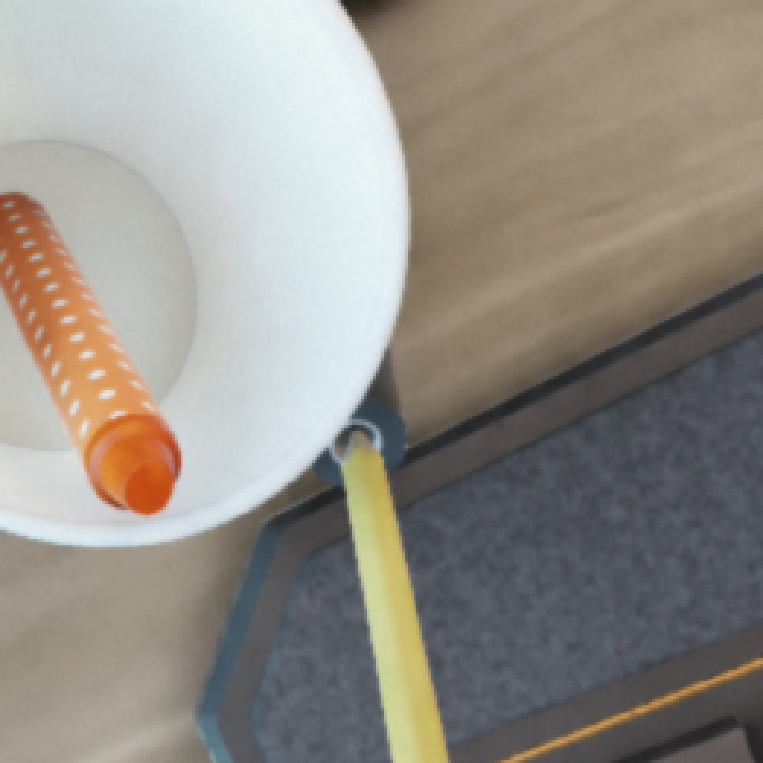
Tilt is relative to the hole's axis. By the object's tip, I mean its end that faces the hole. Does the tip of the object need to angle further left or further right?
Further right
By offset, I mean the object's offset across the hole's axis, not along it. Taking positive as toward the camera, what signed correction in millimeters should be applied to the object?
-7.5 mm
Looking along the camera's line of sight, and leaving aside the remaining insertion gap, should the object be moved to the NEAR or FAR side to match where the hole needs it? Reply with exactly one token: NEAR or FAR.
FAR
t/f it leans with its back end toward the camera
true
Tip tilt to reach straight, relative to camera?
4° toward the camera.
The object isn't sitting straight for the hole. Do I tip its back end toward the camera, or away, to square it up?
Away
